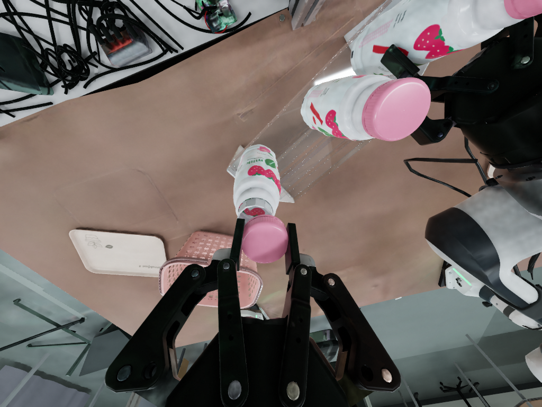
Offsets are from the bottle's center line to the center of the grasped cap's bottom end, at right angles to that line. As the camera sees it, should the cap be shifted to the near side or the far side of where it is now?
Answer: the near side
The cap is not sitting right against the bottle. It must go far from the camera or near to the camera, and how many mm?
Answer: Near to the camera, by 7.6 mm.
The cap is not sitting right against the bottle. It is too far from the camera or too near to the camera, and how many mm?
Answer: Too far from the camera, by 7.6 mm.
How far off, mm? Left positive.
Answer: -9.0 mm
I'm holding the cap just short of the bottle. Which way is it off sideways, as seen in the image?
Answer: Right.
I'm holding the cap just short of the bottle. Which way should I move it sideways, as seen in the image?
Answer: Left.
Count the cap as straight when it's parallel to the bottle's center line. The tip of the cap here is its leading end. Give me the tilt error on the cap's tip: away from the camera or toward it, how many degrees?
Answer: Away from the camera, 10.0°
